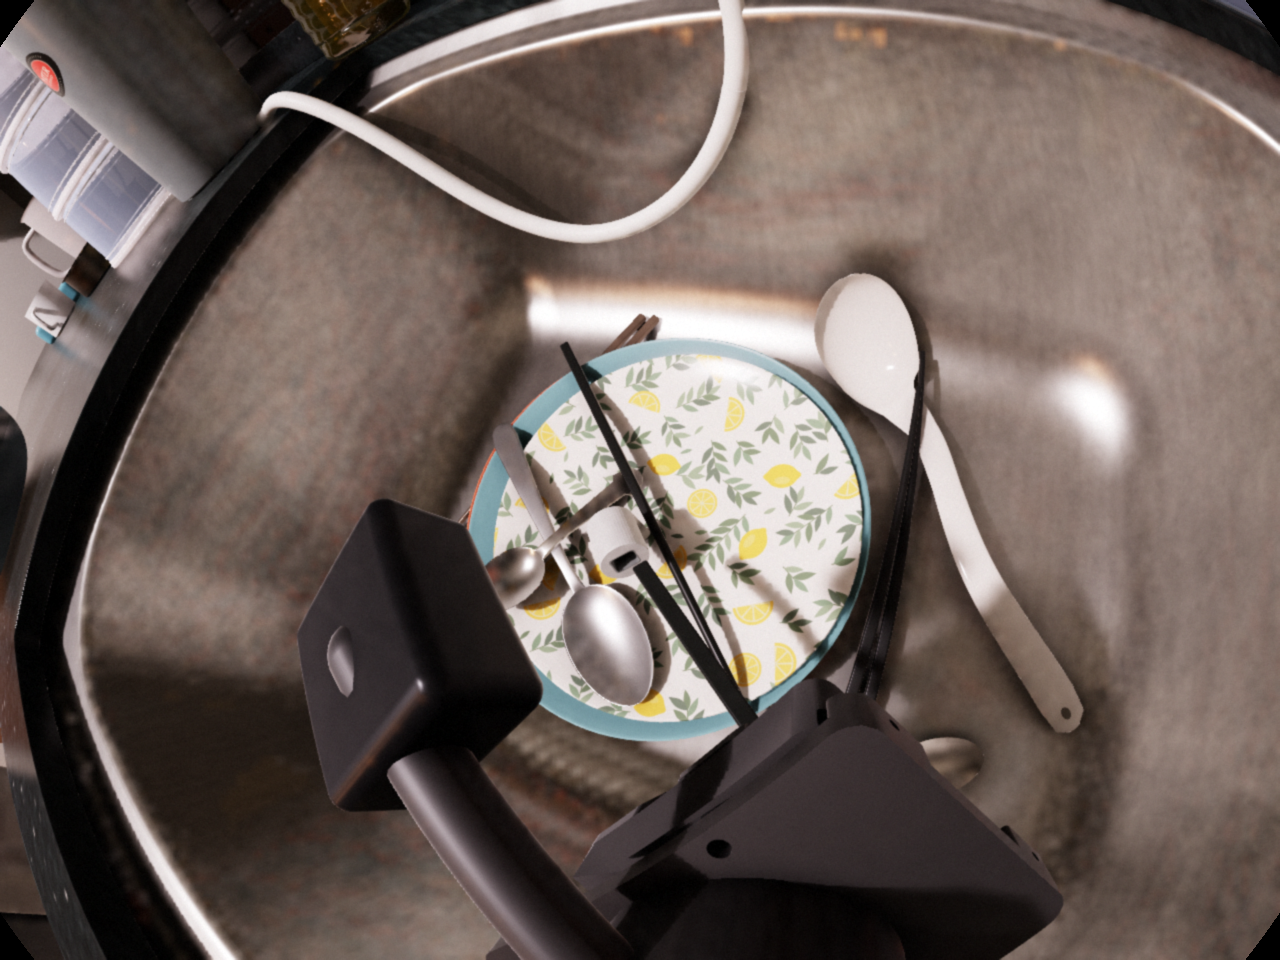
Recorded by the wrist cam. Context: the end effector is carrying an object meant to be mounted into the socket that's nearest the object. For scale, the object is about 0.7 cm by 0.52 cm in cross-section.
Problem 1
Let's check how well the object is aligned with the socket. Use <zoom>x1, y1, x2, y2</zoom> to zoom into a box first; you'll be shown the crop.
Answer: <zoom>540, 500, 700, 660</zoom>
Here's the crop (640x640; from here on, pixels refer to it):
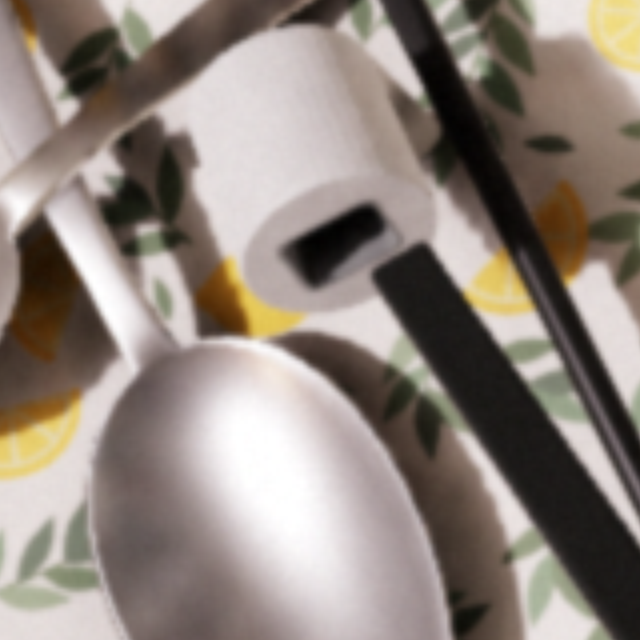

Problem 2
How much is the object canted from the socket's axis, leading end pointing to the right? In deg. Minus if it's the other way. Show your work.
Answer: Leading end at (401, 265)
30 mm back along its center line: (541, 471)
If it were straight, that would be at (499, 494)
The difference has a component of 48.5 px to the right
At about 10.49 px/mm, that's 48.5 / 10.49 = 4.6 mm
Its tail end leans asin(4.6 / 30) = 9° that way, so its leading end points to the left
=> -9

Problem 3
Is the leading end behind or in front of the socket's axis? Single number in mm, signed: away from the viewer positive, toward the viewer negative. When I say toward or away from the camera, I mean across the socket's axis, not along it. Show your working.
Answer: Leading end at (401, 265), socket at (341, 246)
Gap along the axis ≈ 12.9 mm
Pushed straight in, it lands at (363, 177)
Its miss has a component of 55.3 px toward the viewer
Scale that way ≈ 5.71 px/mm
Offset = 55.3 / 5.71 = 9.7 mm
=> -9.7

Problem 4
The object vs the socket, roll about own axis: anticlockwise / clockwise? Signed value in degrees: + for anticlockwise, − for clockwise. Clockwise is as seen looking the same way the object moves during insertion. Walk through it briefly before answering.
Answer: Across its leading end, its midline runs from (372, 283) to (429, 248)
Matched to the socket, that would run from (373, 285) to (428, 246)
So it's rolled about 7° clockwise
=> -7

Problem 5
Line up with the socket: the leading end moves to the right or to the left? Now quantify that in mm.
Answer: left, 5.2 mm

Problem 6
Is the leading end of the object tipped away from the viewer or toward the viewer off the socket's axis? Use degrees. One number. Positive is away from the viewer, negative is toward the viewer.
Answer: 1
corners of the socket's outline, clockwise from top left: (278, 248), (369, 200), (402, 244), (313, 291)
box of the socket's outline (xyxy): [278, 200, 402, 291]
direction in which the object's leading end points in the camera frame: [-0.45, -0.55, 0.70]
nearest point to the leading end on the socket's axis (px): (376, 334)
